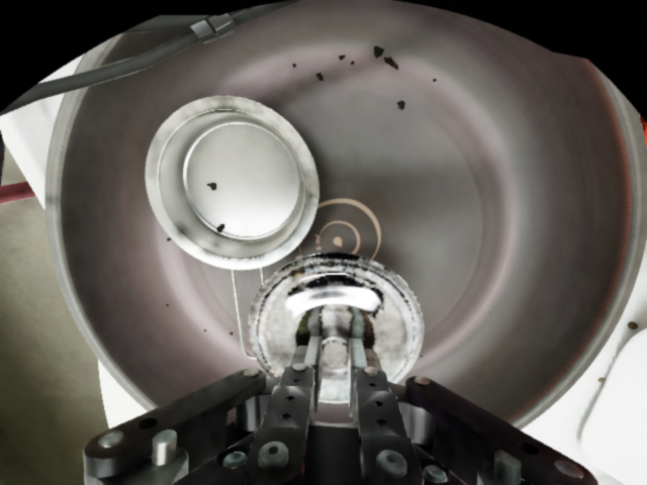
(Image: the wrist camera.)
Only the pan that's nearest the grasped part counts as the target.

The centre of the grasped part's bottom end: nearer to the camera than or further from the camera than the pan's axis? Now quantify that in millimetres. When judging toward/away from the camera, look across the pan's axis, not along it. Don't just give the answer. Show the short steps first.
Leading end at (334, 333), pan at (335, 277)
Gap along the axis ≈ 3.5 mm
Pushed straight in, it lands at (335, 329)
Its miss has a component of 52.2 px further from the camera
Scale that way ≈ 1.6 px/mm
Offset = 52.2 / 1.6 = 32.6 mm
=> further, 32.6 mm

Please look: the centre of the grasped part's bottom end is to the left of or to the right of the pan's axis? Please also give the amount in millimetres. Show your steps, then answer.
Leading end at (334, 333), pan at (335, 277)
Gap along the axis ≈ 3.5 mm
Pushed straight in, it lands at (335, 329)
Its miss has a component of 0.1 px to the left
Scale that way ≈ 1.82 px/mm
Offset = 0.1 / 1.82 = 0.1 mm
=> left, 0.1 mm

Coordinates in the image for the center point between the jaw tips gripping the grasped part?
(334, 356)

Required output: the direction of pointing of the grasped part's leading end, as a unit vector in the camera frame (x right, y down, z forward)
[0.04, -0.33, 0.94]
